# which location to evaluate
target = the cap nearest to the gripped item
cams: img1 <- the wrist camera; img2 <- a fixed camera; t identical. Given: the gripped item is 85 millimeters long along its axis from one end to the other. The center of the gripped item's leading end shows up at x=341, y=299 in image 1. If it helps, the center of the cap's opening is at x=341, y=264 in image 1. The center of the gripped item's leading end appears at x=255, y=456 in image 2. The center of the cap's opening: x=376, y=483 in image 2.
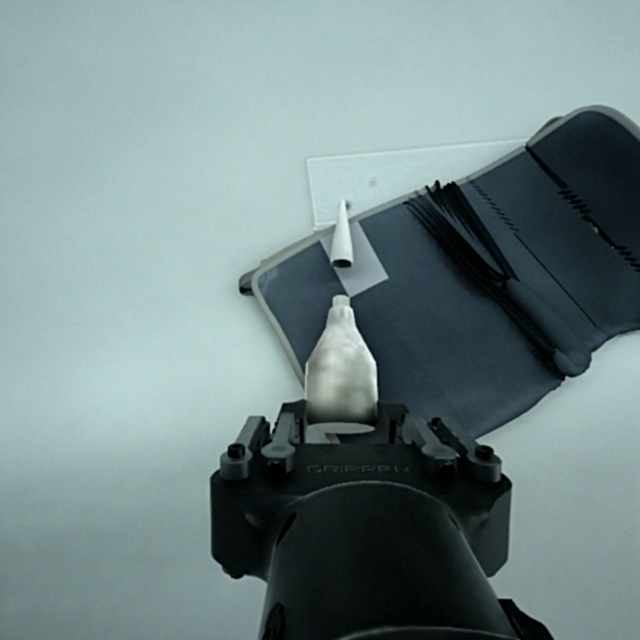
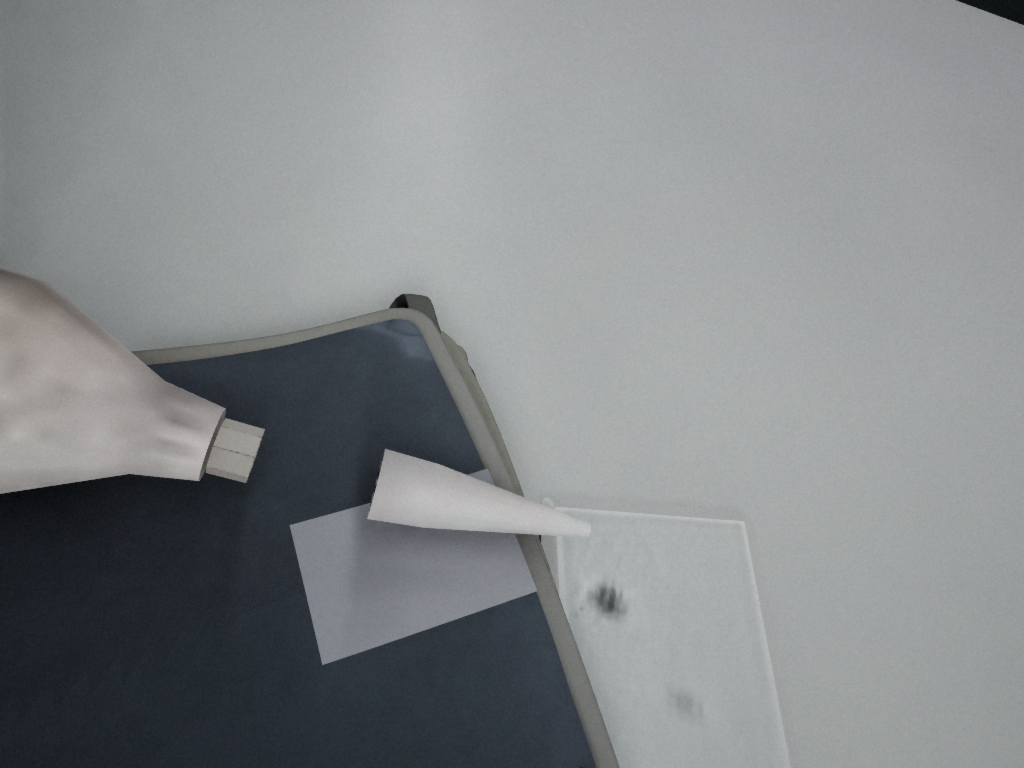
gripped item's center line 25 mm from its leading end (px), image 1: x=341, y=333
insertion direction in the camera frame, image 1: [0.03, -0.96, 0.29]
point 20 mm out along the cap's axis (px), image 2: x=284, y=463
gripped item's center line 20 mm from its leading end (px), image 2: x=155, y=429
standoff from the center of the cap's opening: 26.1 mm
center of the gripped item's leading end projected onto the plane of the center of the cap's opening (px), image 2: x=376, y=482
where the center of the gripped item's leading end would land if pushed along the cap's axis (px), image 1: x=341, y=264

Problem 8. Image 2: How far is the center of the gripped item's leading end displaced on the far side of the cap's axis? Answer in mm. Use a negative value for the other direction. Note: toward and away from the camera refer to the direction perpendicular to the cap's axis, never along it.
0.1

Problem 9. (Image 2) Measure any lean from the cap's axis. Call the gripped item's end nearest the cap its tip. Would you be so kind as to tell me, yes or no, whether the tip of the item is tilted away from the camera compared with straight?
Yes

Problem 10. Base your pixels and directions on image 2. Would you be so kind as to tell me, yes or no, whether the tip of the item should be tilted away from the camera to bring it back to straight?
No

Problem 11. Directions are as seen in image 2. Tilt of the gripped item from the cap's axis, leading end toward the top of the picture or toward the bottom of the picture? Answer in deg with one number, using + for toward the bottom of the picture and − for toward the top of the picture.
3

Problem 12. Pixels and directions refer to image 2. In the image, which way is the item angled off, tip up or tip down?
Tip down
